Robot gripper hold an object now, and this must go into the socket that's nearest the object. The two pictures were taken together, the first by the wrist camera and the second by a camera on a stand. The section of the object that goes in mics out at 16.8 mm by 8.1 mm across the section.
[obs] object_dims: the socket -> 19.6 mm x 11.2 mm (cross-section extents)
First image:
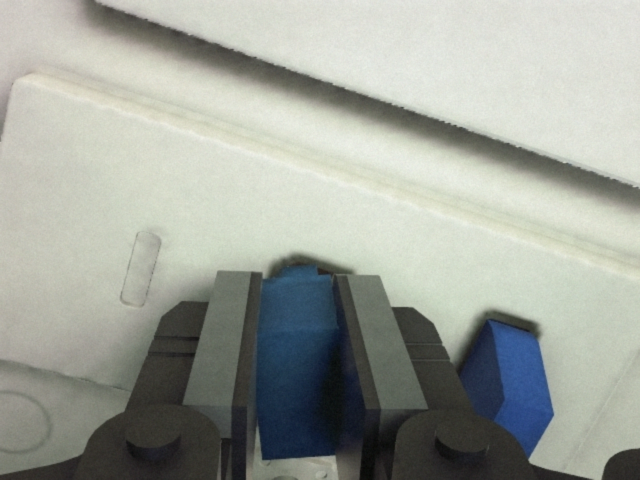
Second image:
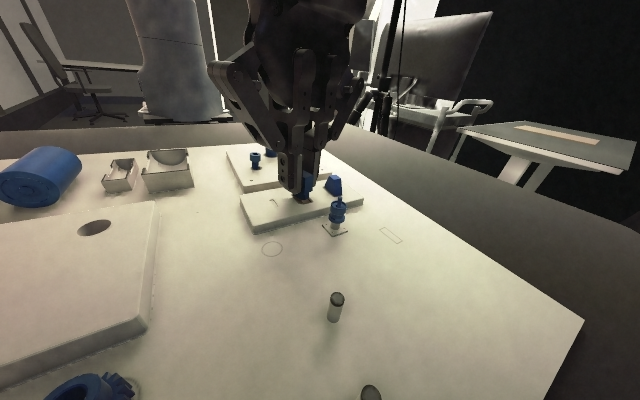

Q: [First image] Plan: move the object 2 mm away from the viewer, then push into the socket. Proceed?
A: Not yet. Turn the object 22 degrees clockwise, as seen from its back end. Then make that move, and push it straight in.
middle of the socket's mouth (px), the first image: (297, 316)
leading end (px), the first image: (296, 309)
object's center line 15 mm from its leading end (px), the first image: (297, 354)
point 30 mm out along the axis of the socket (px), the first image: (300, 424)
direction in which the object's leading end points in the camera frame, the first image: [-0.05, -0.37, 0.93]
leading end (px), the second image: (300, 196)
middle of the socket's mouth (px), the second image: (301, 197)
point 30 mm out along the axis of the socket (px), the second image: (303, 170)
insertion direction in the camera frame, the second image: [-0.10, 0.84, 0.54]
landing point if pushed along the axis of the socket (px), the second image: (300, 197)
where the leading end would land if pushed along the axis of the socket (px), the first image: (296, 307)
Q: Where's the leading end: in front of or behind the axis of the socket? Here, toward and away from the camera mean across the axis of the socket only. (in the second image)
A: behind
